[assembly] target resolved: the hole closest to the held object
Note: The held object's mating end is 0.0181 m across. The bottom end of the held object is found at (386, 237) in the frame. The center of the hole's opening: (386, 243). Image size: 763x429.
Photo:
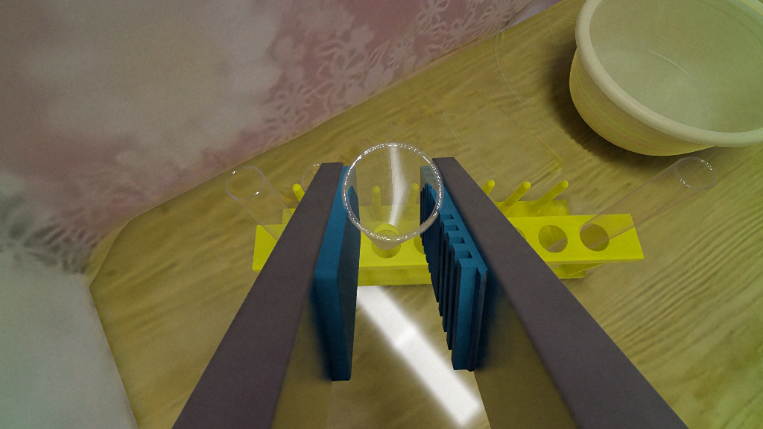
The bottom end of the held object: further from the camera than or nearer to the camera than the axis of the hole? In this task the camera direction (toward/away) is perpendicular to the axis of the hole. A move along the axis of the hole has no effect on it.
Further

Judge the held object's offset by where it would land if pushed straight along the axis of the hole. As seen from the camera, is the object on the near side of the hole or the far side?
far

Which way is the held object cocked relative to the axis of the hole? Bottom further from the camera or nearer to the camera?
Further

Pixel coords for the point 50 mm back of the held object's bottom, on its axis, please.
(386, 233)

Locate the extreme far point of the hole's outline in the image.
(387, 230)

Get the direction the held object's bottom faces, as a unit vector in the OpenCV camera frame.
[0.01, 0.12, 0.99]

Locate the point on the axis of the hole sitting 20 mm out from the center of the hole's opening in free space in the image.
(386, 236)

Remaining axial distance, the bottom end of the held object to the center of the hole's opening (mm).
Hard to tell at this size: probably 0 to 14 mm. A closer look would settle it.

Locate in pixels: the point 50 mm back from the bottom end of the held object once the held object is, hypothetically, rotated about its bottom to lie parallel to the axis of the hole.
(388, 212)

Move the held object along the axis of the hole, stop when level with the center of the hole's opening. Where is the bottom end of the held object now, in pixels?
(385, 241)
